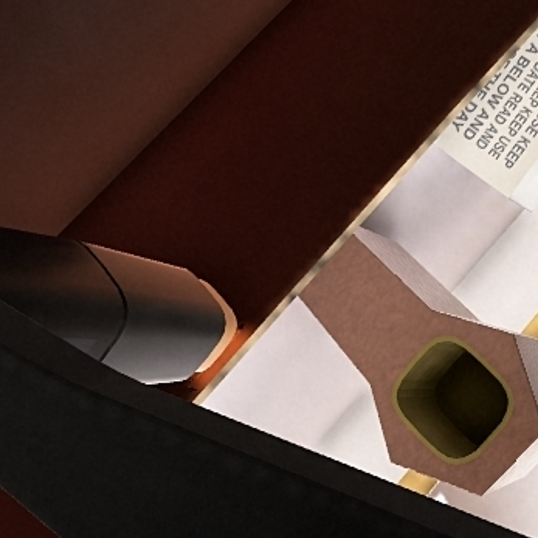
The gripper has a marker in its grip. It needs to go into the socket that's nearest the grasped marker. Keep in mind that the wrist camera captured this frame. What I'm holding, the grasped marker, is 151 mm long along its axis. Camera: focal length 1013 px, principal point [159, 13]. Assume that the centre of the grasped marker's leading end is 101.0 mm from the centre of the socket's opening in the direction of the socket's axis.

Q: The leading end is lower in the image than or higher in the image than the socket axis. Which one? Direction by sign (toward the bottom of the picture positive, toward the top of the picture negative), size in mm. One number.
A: -10.7
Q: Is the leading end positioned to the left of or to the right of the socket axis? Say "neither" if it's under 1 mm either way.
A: Left
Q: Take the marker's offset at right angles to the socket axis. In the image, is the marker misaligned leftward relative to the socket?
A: Yes
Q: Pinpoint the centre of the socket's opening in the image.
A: [451, 398]
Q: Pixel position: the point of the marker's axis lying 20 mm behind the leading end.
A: [116, 318]
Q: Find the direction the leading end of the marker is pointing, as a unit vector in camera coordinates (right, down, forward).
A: [0.55, 0.29, 0.79]
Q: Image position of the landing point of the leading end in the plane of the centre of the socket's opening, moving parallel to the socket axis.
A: [398, 346]
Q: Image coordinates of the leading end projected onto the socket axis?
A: [273, 409]
